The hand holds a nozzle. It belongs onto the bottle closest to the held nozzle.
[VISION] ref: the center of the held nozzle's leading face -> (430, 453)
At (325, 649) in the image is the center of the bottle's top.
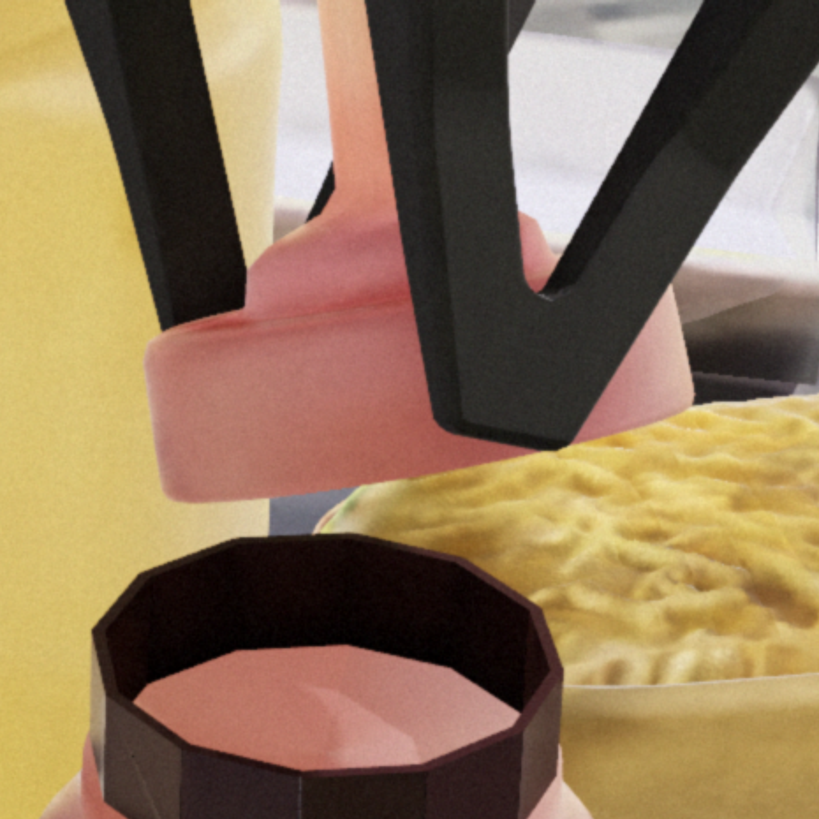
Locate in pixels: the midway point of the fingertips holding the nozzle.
(367, 438)
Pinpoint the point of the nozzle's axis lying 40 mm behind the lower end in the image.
(366, 76)
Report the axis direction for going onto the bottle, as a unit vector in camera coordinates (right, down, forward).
[-0.07, 0.85, 0.52]
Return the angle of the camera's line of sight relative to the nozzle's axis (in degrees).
84°
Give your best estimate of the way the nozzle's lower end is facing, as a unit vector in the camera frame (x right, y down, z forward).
[0.16, 0.97, 0.16]
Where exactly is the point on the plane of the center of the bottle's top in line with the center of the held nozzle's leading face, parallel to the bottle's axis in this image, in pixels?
(420, 628)
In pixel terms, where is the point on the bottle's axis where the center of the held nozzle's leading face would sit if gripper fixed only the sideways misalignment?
(334, 473)
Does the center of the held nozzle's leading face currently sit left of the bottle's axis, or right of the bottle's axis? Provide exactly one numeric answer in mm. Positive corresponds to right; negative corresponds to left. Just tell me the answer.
10.0
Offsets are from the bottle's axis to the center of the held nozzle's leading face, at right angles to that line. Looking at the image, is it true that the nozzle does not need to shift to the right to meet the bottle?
Yes
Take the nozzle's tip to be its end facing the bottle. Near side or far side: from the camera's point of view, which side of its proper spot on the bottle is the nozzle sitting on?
Far side
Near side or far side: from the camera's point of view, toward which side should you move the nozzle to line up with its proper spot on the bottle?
Near side
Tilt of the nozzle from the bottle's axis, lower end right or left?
right
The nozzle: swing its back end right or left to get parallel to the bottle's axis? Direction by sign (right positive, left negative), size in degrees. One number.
13
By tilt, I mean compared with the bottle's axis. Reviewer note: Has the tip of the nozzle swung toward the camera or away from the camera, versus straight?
The tip has swung 23° toward the camera.
